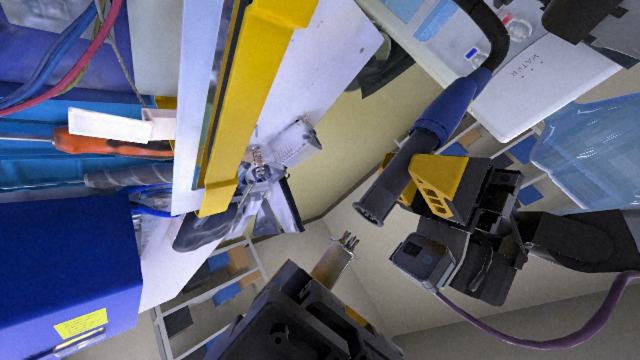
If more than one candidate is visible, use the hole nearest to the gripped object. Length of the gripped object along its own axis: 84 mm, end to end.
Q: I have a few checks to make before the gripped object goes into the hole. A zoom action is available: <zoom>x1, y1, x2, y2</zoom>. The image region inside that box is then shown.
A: <zoom>290, 180, 400, 290</zoom>
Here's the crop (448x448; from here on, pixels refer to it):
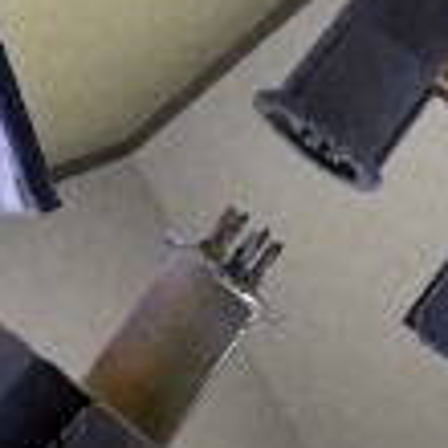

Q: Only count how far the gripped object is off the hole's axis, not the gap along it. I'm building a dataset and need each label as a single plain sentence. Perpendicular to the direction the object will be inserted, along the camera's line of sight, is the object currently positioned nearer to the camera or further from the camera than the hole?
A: It is positioned further from the camera.

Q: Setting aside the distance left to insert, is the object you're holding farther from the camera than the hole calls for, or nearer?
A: Farther

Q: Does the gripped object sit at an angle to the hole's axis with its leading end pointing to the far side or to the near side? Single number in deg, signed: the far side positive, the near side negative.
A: 3

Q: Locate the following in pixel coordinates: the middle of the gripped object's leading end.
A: (257, 225)

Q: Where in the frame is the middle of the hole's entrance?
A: (311, 145)

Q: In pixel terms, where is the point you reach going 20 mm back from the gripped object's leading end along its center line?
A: (200, 305)

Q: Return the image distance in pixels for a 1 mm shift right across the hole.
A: 5.2

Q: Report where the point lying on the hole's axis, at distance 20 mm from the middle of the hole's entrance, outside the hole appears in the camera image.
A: (251, 224)

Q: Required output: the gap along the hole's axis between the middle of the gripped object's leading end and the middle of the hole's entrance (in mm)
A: 18 mm

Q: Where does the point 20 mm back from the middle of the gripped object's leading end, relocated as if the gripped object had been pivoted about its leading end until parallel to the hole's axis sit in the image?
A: (197, 303)

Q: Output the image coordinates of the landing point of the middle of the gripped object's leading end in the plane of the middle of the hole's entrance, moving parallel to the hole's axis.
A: (308, 158)

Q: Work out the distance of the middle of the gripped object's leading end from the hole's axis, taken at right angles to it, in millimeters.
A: 12 mm

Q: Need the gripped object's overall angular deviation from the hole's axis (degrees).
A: 4 degrees
